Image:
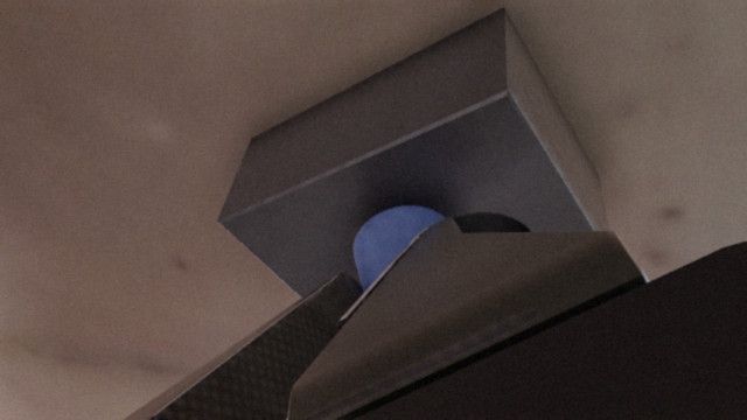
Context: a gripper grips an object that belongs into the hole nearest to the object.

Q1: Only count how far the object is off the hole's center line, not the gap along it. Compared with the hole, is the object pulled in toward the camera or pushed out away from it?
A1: Pulled in
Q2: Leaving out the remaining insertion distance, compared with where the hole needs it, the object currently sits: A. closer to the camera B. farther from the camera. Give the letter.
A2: A
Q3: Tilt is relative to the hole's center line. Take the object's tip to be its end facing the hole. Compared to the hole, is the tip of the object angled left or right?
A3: Left.
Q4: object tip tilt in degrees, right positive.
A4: -13
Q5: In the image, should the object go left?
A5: No
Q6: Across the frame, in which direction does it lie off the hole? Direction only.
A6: left
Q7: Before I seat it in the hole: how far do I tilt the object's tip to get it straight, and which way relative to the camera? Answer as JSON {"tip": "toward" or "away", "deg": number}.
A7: {"tip": "toward", "deg": 7}
